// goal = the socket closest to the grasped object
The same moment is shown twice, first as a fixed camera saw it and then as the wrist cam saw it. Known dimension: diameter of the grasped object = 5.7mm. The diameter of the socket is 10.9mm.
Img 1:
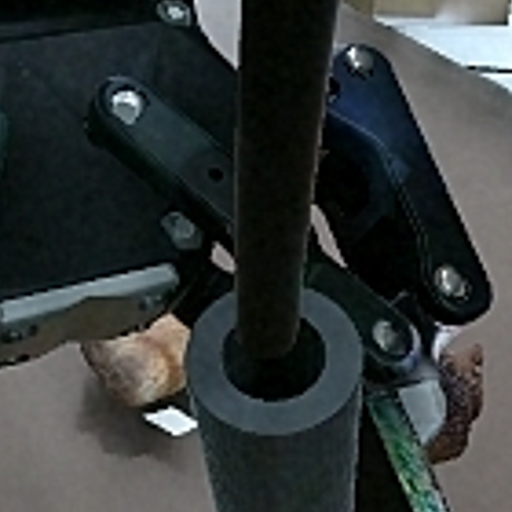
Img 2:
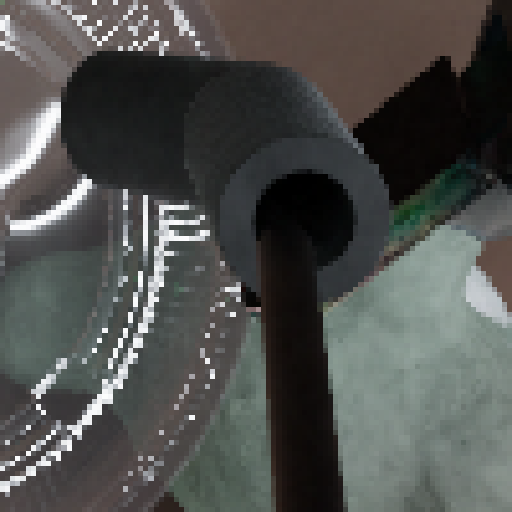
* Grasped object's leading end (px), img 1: [266, 331]
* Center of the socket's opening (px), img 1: [273, 354]
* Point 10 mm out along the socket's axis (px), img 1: [270, 298]
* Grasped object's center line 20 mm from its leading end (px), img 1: [273, 210]
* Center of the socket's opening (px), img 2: [304, 221]
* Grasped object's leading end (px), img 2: [285, 250]
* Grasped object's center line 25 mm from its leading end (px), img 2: [293, 337]
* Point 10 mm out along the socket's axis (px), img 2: [317, 243]
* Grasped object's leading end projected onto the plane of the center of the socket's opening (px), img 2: [274, 229]
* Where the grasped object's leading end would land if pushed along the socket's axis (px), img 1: [270, 382]
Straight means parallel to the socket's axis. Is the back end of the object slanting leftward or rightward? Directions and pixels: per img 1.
It slants rightward.
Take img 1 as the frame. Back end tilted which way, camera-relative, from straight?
Toward the camera.
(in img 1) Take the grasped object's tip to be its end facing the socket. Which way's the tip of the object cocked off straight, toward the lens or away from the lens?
Away
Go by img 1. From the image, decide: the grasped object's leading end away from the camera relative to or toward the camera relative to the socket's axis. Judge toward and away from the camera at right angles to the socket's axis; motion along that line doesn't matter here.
Toward
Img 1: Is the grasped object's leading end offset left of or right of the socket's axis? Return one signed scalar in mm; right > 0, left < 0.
-1
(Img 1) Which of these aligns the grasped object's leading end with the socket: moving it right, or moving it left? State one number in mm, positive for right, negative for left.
+1
